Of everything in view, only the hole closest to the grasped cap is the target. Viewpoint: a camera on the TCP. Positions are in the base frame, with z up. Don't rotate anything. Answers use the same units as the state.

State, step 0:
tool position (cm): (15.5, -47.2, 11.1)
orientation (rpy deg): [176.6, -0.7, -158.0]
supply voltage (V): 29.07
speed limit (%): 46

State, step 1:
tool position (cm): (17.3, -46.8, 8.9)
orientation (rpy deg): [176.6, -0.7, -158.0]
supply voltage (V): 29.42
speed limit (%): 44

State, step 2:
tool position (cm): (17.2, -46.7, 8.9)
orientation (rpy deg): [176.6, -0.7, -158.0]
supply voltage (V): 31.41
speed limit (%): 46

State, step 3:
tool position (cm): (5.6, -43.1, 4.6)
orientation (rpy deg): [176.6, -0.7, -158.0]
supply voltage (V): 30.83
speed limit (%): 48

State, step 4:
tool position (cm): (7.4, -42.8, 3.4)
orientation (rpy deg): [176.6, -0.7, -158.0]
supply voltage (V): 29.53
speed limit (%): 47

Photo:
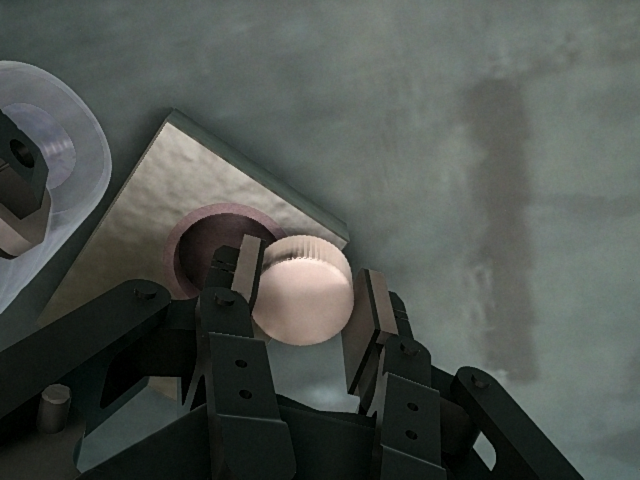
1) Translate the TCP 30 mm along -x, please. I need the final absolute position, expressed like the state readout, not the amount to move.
(4.4, -42.8, 3.4)
